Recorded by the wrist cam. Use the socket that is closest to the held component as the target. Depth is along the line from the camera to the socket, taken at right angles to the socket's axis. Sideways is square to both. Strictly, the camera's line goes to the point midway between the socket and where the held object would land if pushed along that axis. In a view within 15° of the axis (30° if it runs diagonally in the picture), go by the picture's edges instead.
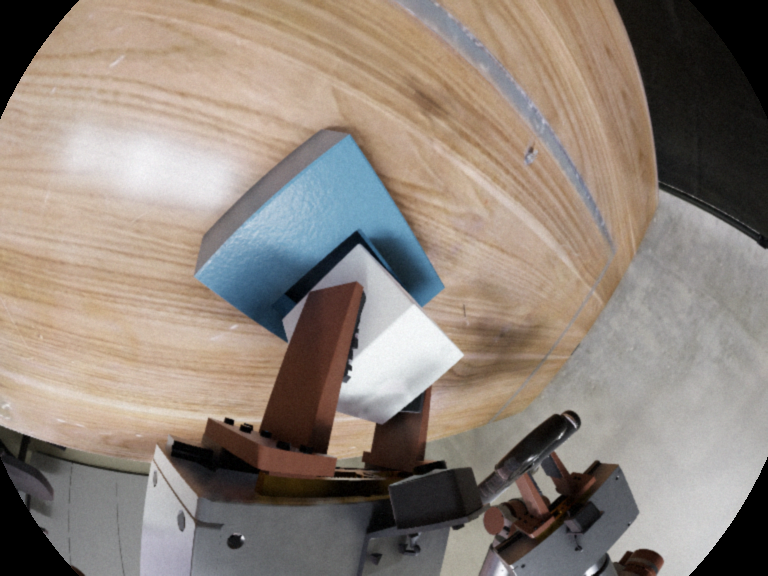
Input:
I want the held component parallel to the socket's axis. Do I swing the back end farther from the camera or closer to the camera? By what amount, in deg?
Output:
1° farther

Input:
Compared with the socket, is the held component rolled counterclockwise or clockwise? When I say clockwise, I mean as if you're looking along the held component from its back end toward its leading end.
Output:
Counterclockwise

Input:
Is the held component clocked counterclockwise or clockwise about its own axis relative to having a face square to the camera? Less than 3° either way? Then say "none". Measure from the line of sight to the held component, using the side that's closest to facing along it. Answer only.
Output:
Counterclockwise

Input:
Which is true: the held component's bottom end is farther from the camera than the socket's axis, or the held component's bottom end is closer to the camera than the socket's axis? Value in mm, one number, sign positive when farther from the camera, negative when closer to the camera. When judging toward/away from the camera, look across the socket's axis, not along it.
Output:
4.3

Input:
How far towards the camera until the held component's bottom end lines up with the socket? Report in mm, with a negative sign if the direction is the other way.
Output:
4.3

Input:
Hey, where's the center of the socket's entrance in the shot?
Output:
(345, 298)

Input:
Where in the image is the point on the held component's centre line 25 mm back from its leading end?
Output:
(370, 338)

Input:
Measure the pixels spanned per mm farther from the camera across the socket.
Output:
1.4

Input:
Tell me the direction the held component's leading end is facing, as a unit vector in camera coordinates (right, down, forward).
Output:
[-0.43, -0.52, 0.74]

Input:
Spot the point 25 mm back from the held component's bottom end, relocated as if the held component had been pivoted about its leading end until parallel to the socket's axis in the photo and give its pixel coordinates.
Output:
(370, 338)

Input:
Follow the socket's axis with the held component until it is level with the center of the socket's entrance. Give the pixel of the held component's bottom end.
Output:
(349, 304)
